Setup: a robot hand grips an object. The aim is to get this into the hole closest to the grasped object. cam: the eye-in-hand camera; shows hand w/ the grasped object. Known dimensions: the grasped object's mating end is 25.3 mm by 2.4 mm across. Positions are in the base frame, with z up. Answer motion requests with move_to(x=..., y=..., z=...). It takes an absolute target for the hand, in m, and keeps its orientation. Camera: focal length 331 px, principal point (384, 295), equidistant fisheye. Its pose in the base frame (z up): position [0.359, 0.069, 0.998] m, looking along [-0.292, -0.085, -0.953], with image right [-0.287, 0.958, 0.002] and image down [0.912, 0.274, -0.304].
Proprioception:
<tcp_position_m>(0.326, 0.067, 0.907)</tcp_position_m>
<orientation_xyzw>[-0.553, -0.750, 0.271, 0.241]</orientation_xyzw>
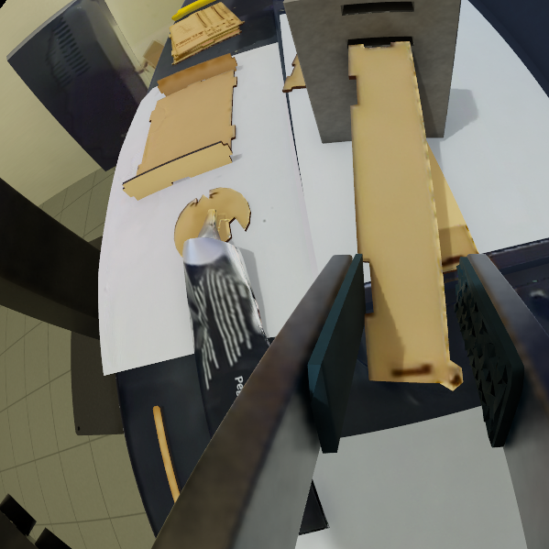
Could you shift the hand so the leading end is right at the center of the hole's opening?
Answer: move_to(x=0.324, y=0.067, z=0.907)
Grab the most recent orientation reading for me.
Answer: [-0.553, -0.750, 0.271, 0.241]
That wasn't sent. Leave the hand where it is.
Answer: move_to(x=0.326, y=0.067, z=0.907)
